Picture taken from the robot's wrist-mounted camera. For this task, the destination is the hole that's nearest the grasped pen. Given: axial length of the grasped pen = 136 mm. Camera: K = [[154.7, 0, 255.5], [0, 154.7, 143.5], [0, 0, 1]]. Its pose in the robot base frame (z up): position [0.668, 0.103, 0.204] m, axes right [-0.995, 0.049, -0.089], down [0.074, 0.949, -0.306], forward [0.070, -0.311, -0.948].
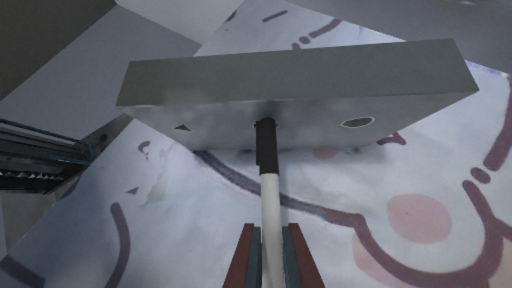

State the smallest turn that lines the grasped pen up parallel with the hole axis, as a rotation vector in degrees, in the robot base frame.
[-5, 0, -1]
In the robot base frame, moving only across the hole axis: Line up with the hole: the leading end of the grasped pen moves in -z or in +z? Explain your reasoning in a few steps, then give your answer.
Move right ≈ 0.1 mm, along [-1.00, 0.06, -0.02]
Move away from the camera ≈ 11.0 mm, along [0.02, 0.00, -1.00]
z: 0.1 × -0.02 + 11.0 × -1.0 = -11.0 mm
Answer: -z
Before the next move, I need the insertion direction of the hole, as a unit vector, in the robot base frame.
[-0.06, -1.00, 0.00]
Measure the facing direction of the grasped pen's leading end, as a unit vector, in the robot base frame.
[-0.04, -1.00, -0.09]
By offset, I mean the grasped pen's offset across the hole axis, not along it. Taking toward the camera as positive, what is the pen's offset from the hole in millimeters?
11.0 mm
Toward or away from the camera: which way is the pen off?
Toward the camera
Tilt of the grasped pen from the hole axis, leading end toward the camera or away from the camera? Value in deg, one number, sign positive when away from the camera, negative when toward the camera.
5
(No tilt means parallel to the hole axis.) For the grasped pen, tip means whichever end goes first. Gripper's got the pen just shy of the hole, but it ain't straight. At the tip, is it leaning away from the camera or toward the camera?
Away
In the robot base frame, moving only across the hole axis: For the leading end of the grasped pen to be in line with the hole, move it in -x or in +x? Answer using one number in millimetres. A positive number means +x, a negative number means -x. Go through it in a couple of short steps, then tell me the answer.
Move right ≈ 0.1 mm, along [-1.00, 0.06, -0.02]
Move away from the camera ≈ 11.0 mm, along [0.02, 0.00, -1.00]
x: 0.1 × -1.0 + 11.0 × 0.02 = 0.1 mm
Answer: 0.1
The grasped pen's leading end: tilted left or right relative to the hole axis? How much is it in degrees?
1° left
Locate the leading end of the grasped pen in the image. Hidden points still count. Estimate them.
[265, 120]
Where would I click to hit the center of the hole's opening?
[265, 125]
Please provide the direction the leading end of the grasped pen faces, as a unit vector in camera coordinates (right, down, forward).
[0.00, -0.92, 0.39]
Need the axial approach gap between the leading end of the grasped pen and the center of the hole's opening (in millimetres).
1.9
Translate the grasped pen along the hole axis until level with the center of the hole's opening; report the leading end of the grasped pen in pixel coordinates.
[265, 118]
